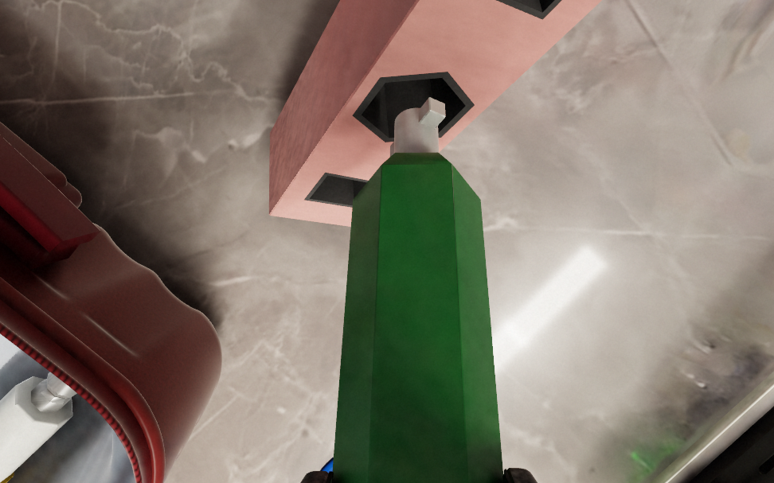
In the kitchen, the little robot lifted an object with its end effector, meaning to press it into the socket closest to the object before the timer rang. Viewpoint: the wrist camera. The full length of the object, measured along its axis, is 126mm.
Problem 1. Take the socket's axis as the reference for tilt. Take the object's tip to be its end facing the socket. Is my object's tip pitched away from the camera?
Yes.

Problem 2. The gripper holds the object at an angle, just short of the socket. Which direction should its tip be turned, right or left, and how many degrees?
Left, 5 degrees

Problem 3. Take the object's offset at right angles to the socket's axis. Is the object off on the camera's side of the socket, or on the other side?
the camera's side

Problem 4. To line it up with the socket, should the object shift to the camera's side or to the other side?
the other side
